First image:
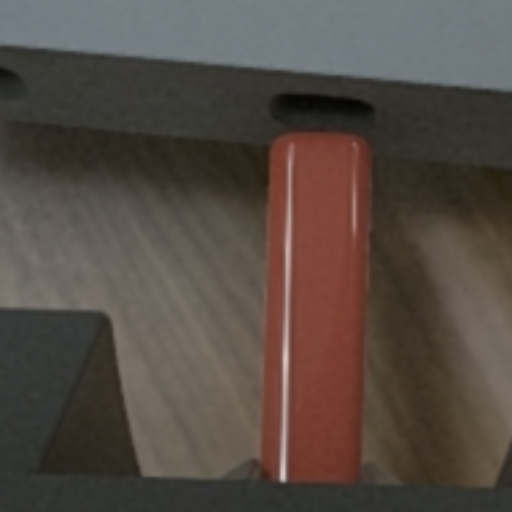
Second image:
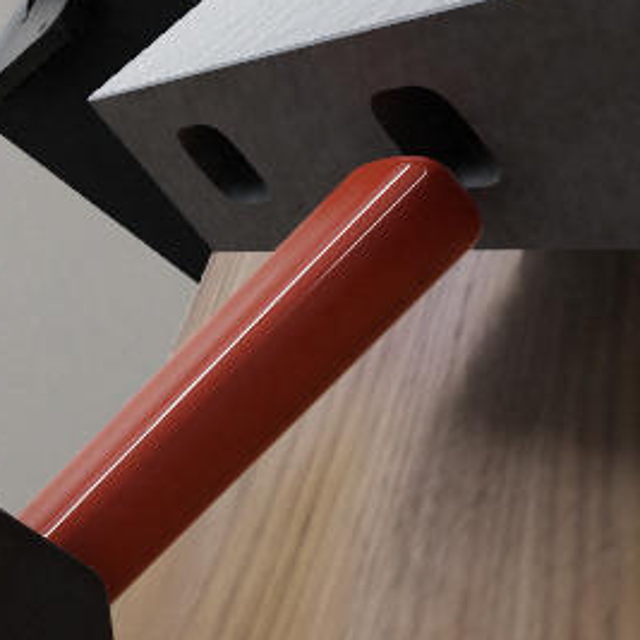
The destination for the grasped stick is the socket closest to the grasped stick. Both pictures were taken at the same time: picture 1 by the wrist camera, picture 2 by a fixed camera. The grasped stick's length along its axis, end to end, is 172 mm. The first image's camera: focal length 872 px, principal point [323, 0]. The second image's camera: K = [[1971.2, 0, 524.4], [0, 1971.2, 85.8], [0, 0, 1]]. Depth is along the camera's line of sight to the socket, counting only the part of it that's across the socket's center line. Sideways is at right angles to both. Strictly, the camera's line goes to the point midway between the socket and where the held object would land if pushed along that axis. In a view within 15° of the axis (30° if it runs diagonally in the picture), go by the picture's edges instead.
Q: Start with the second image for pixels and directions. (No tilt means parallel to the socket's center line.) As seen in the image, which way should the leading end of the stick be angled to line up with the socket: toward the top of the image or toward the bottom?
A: bottom

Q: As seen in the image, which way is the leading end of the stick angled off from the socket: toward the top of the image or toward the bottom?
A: top

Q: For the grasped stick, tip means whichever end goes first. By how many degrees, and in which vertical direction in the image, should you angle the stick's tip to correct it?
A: 1.7° down

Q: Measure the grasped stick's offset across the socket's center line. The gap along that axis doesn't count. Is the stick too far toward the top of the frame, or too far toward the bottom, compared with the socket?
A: Too far toward the bottom

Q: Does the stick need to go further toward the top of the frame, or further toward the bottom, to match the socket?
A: Further toward the top

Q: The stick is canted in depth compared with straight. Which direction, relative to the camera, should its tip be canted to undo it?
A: Toward the camera
